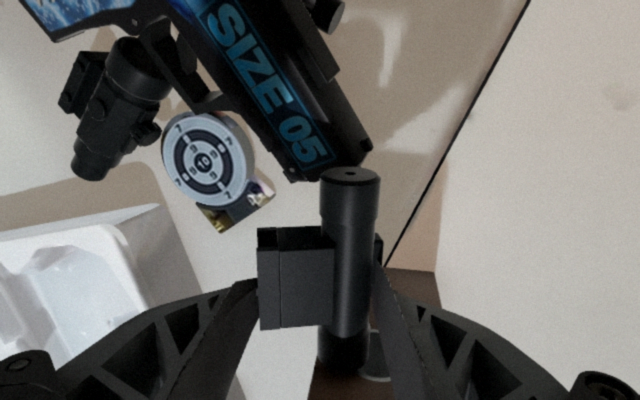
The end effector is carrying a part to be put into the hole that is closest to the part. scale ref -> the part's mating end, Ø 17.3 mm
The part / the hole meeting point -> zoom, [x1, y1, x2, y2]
[230, 100, 530, 400]
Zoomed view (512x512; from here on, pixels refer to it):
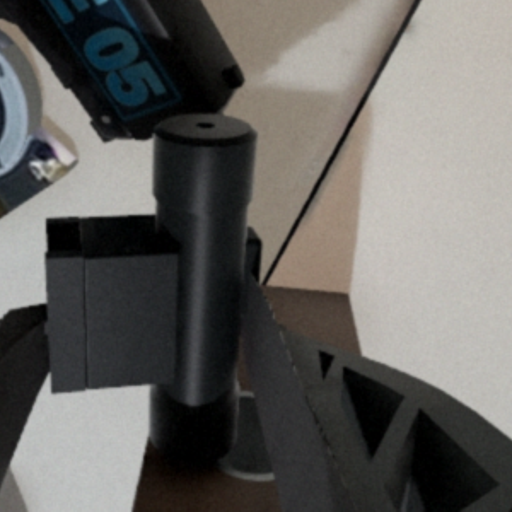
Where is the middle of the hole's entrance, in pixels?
(250, 432)
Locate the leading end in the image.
(192, 435)
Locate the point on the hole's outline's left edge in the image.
(198, 425)
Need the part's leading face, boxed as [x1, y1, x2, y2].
[148, 405, 236, 468]
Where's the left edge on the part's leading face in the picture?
(149, 430)
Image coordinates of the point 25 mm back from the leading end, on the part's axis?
(196, 327)
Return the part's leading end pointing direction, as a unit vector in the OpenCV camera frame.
[-0.01, 0.94, 0.34]
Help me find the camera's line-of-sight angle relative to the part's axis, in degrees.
48.2°
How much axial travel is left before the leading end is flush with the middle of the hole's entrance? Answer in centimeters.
0.14 cm
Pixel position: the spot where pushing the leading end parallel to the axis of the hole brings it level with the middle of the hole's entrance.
(192, 440)
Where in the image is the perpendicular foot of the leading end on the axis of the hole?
(251, 426)
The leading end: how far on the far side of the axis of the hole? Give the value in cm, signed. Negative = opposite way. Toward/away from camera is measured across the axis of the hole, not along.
-0.42
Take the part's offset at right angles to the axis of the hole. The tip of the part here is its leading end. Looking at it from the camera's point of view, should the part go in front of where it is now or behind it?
behind
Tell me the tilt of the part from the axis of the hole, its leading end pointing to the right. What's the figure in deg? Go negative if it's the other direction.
+0.5
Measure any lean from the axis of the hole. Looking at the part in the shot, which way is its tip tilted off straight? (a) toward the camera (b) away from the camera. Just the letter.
a
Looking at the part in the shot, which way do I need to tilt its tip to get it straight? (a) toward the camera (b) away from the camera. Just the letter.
b
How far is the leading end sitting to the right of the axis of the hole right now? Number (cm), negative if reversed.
-1.15
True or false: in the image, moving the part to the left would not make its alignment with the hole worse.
False
